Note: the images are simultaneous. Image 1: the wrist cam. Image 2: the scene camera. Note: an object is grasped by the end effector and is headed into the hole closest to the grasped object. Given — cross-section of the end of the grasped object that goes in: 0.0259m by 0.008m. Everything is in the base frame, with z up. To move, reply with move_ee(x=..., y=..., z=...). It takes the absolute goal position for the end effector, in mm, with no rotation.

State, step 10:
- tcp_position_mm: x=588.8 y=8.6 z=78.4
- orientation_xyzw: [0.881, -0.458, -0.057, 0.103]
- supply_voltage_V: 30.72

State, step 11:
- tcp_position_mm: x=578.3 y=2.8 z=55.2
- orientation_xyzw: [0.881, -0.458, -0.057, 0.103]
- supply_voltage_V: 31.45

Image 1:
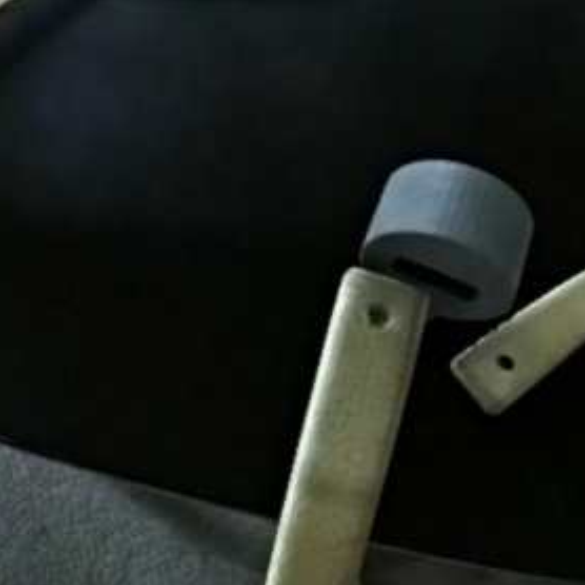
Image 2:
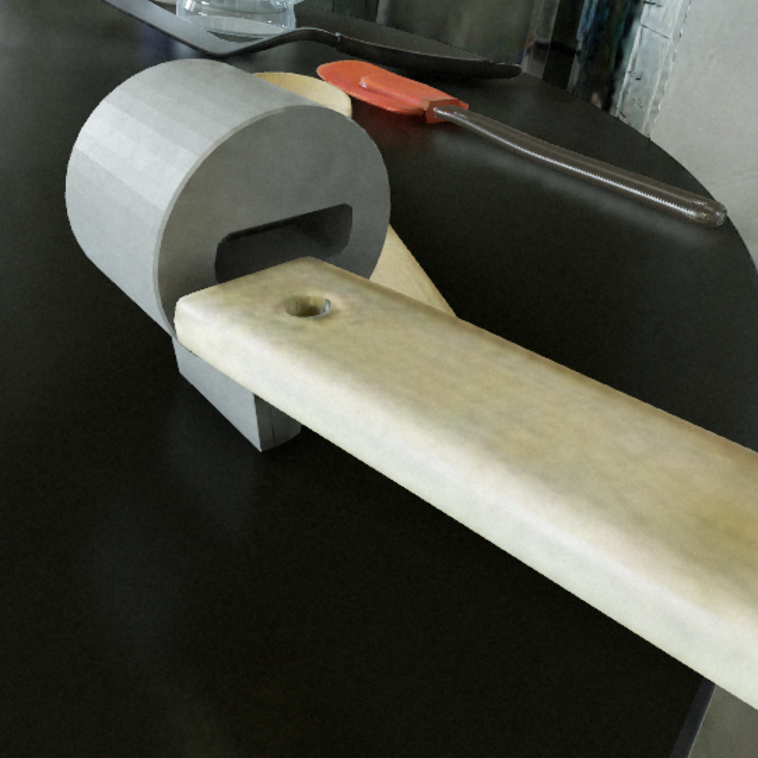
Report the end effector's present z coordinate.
55.2 mm
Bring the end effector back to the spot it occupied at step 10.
move_ee(x=588.8, y=8.6, z=78.4)
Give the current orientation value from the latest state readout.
[0.881, -0.458, -0.057, 0.103]
